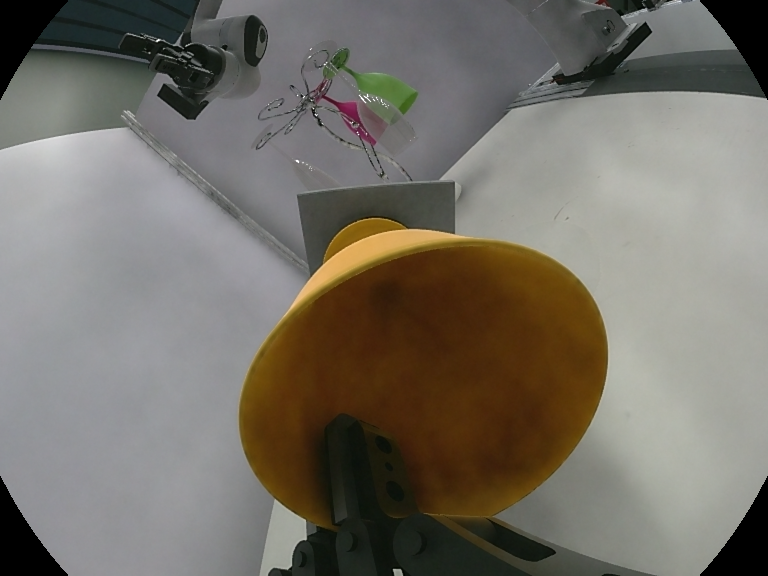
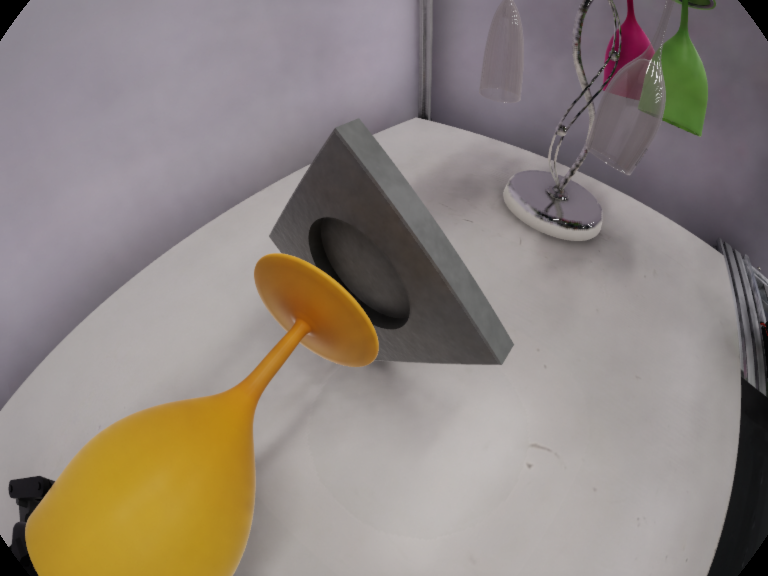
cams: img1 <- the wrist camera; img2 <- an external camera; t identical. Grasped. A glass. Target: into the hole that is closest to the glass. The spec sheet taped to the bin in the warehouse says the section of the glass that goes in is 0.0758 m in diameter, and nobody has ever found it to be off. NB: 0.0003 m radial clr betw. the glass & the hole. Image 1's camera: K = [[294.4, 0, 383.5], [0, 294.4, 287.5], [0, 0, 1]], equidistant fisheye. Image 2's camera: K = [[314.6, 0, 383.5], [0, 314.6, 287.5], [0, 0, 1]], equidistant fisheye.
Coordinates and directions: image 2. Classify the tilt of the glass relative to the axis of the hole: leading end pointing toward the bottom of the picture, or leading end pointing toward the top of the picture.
up
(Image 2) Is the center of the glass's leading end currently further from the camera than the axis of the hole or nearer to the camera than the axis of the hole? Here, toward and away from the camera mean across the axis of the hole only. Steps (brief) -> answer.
Image 2: leading end at [312, 314], hole at [354, 277]
Image 1: leading end at [375, 270], hole at [376, 261]
Let g be the gap along the axis, d the offset away from image 2's camera, and s the offset downward in image 2
s ≈ 0.3 mm
In image 2 it looks 27.8 mm out along the axis: 0.89 g + 0.45 d = 27.8
In image 1 it looks 7.1 mm out along the axis: 0.36 g + 0.91 d - 0.2 s = 7.1
Solving: g = 34.1 mm, d = -5.6 mm
Final answer: nearer
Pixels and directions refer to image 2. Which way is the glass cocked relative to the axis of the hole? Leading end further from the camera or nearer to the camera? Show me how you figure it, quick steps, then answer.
If it were straight, the glass would be seen about 73° from end-on
It's seen about 64° from end-on
Its tail end leans 73 - 64 = 9° nearer to the camera, so its leading end points further from the camera
Final answer: further
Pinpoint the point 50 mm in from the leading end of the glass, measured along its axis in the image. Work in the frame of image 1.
[383, 290]
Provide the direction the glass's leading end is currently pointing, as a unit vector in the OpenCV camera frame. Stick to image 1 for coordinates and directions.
[-0.12, -0.27, 0.96]
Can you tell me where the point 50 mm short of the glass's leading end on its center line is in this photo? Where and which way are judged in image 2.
[248, 391]
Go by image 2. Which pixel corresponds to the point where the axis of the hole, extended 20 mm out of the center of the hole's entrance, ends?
[329, 299]
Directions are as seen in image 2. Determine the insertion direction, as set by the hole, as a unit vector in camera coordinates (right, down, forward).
[0.63, -0.60, 0.49]
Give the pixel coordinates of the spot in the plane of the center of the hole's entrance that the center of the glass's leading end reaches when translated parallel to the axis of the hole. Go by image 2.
[358, 274]
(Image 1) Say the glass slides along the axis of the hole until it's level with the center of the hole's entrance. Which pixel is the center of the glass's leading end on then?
[375, 254]
